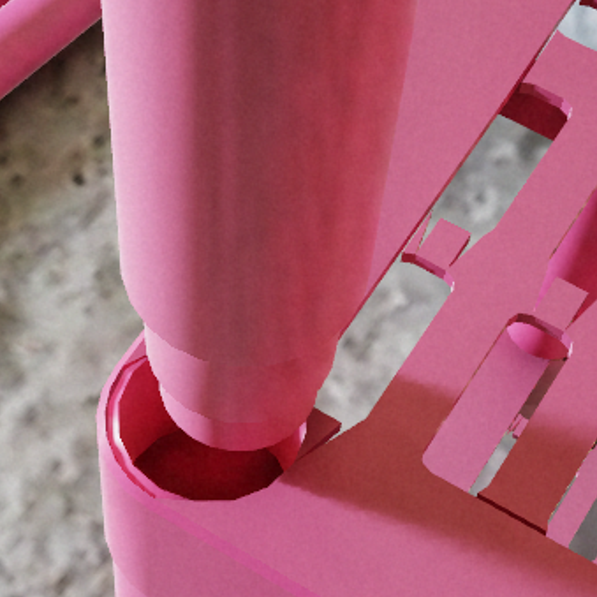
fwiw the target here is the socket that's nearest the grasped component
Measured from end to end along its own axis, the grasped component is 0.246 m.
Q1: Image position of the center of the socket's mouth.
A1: (211, 417)
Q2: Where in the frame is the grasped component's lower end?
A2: (238, 380)
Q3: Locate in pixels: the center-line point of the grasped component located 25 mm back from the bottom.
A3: (245, 256)
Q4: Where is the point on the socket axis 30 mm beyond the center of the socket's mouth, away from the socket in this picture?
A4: (220, 269)
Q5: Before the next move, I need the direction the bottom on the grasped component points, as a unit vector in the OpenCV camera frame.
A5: [0.01, 0.44, 0.90]
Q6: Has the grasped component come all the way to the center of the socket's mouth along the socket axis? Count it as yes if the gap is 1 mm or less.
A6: No
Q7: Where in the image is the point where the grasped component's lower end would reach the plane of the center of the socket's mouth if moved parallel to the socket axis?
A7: (237, 393)
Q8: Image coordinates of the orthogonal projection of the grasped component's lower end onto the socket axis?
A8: (212, 404)
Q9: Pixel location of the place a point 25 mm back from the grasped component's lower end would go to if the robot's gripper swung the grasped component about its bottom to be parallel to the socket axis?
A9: (249, 253)
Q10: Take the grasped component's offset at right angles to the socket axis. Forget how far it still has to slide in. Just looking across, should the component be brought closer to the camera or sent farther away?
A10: closer
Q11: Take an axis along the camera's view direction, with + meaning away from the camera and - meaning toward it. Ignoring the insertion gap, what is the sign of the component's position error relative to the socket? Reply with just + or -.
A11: +
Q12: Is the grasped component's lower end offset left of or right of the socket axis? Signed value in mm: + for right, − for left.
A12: 2.8
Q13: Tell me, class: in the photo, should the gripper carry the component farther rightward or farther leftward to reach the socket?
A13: It should carry it farther leftward.
